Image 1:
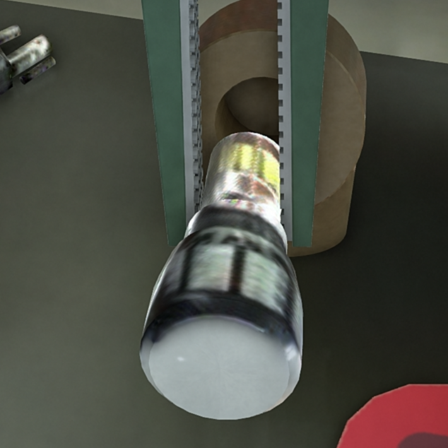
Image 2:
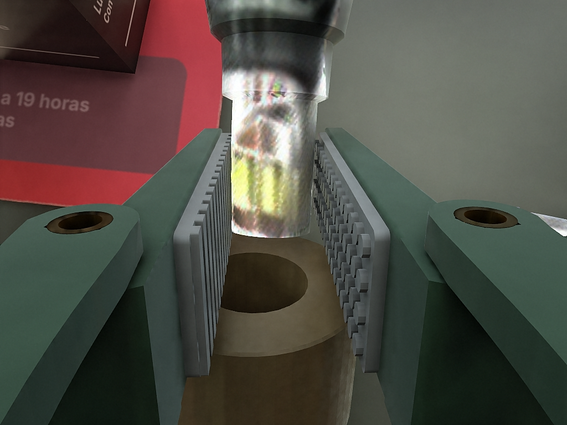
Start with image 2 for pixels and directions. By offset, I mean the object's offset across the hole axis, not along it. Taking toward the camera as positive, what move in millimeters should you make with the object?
7.5 mm
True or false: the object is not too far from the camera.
False
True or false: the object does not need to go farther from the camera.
True
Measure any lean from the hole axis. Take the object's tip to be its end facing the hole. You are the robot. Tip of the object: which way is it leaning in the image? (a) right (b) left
b
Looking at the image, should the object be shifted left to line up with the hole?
Yes
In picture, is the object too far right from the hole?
Yes
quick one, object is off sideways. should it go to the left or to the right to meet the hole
to the left
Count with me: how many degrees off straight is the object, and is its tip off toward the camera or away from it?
17 degrees, toward the camera.
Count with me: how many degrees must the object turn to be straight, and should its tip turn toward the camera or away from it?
17 degrees, away from the camera.
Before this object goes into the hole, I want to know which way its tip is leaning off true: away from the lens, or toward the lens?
Toward the lens
